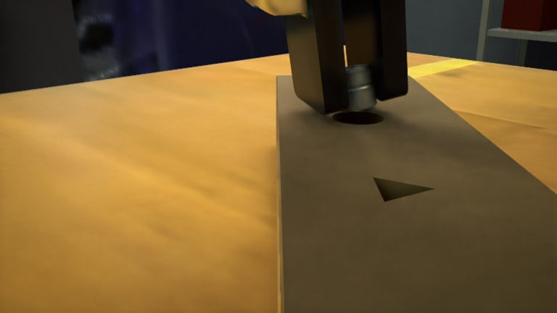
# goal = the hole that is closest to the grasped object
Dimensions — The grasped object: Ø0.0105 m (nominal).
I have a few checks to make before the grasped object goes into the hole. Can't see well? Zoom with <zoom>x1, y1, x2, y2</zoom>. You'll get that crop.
<zoom>310, 40, 410, 140</zoom>
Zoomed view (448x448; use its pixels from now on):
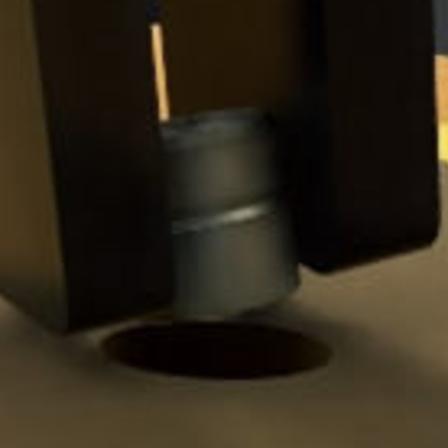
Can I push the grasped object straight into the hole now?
Not yet. Swing the grasped object's rear end 12° to the right and 5° nearer to the camera, pivoting on its bottom. Then guide it straight in.
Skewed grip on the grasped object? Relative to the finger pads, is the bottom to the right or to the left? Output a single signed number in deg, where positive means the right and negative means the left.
0
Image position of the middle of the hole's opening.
(215, 349)
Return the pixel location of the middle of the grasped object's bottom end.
(213, 304)
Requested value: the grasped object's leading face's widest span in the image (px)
179 px
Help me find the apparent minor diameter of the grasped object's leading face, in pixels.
27 px
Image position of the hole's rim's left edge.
(99, 344)
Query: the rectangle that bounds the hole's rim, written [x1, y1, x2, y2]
[99, 320, 333, 379]
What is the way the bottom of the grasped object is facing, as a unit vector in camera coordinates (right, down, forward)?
[0.19, 0.96, 0.21]
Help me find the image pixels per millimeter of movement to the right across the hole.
16.9
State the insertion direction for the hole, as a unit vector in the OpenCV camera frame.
[0.00, 0.95, 0.32]
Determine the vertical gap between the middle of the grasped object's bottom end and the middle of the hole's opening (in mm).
2.8 mm
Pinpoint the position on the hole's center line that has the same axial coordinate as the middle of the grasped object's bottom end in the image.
(218, 303)
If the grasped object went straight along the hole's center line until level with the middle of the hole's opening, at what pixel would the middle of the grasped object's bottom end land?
(210, 350)
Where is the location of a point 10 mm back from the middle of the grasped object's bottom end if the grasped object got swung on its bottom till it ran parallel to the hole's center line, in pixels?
(221, 137)
